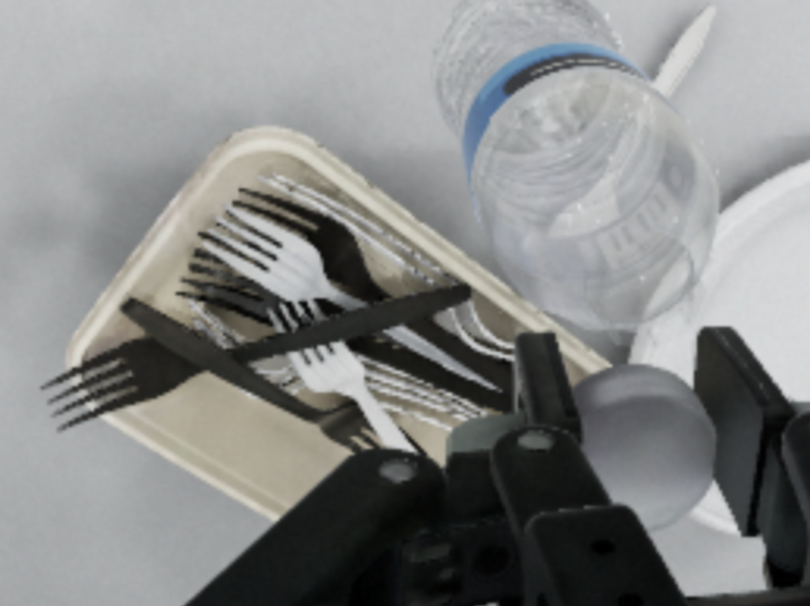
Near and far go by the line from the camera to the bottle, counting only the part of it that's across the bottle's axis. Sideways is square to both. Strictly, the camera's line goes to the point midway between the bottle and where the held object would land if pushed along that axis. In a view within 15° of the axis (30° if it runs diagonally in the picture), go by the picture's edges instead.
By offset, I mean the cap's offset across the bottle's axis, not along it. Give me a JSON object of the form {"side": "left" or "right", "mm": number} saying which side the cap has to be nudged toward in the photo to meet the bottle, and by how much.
{"side": "right", "mm": 15.0}

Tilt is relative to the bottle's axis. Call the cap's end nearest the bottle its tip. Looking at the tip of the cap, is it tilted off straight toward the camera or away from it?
Away

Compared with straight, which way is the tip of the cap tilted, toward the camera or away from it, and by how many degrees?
Away from the camera, 7.3°

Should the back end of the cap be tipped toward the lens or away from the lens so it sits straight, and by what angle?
Away from the lens, 7.3°
